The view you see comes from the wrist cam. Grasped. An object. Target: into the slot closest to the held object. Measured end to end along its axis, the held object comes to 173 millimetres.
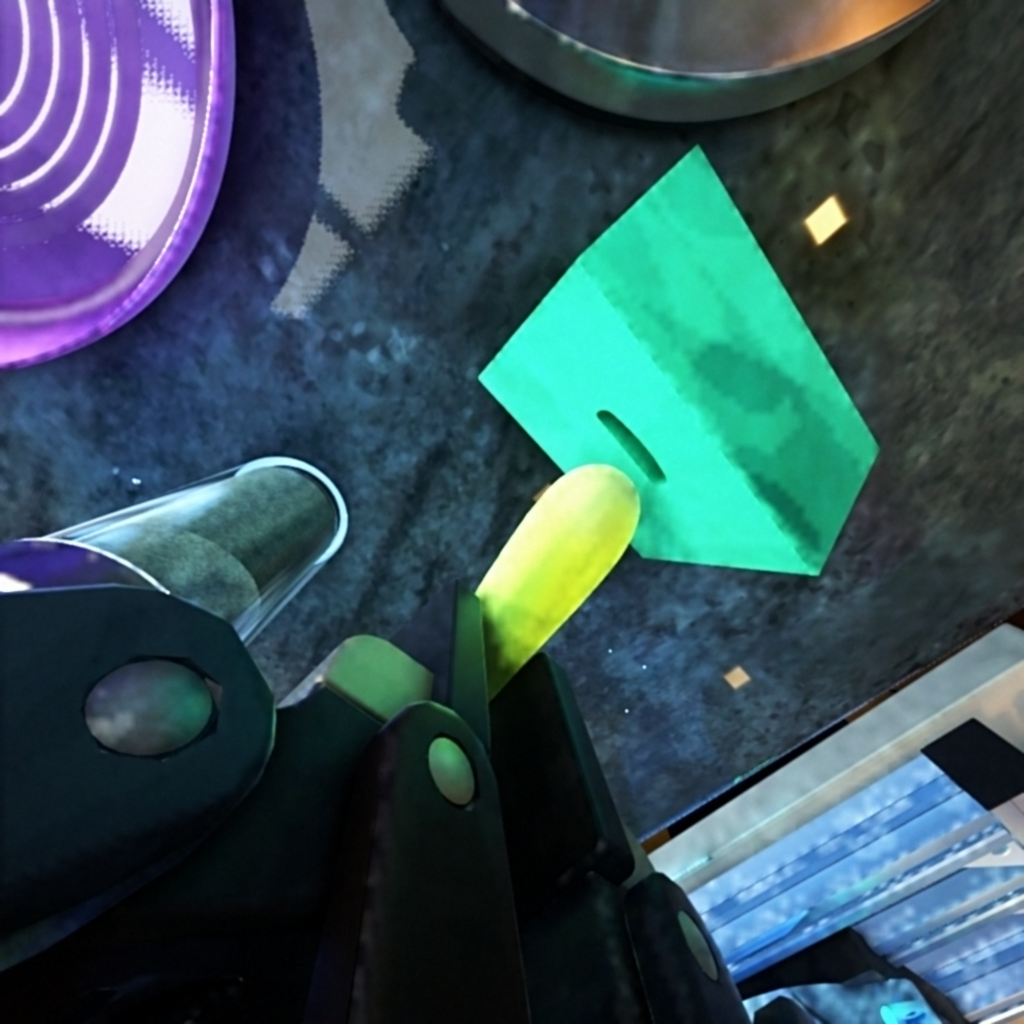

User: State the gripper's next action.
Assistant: Tilt the object's back end 9 deg to the near side, pivoting on its leading end. Move the object 1.7 mm left. Then slide it straight in.

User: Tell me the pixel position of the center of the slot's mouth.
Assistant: x=634, y=448

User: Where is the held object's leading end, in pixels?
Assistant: x=622, y=476

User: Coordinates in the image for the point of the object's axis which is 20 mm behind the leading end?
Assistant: x=568, y=549

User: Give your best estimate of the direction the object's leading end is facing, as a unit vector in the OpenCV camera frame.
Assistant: [0.61, -0.78, 0.15]

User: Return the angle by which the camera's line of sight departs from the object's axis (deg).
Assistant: 67

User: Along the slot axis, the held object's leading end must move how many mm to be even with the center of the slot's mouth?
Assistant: 7.5 mm

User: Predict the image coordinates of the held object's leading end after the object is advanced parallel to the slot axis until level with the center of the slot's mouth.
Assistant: x=640, y=452

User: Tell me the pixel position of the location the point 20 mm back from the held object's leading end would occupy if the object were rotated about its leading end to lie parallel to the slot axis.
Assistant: x=570, y=546
